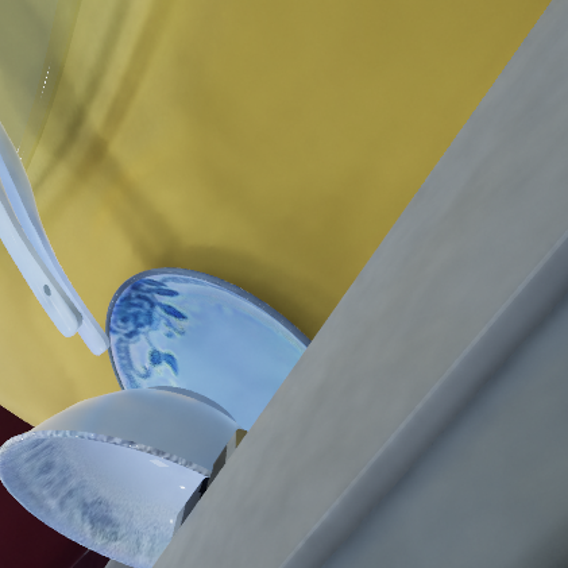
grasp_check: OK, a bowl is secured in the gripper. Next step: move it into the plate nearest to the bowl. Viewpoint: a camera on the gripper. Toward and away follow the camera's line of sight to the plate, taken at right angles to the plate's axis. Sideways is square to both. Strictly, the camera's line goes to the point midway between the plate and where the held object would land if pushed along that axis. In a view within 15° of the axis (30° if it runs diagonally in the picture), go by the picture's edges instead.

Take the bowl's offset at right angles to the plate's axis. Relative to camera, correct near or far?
Far
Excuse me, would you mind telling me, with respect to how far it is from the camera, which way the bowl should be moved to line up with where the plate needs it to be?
Farther from the camera
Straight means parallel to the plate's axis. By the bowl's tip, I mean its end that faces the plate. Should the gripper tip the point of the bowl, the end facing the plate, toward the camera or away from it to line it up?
Toward the camera
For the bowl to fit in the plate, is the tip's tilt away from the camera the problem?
Yes
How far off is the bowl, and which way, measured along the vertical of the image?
11 mm toward the top
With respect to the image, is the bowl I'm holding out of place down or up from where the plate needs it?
up
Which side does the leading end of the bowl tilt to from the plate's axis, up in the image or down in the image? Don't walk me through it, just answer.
up
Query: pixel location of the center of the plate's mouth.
(220, 421)
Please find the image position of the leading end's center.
(184, 425)
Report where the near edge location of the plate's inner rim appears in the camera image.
(303, 344)
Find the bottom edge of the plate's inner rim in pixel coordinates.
(329, 531)
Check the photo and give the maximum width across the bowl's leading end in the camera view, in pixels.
118 px
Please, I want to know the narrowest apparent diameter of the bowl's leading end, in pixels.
64 px
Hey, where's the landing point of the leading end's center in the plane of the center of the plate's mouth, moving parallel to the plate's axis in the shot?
(227, 383)
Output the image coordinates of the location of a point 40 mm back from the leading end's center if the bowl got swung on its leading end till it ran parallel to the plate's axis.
(117, 490)
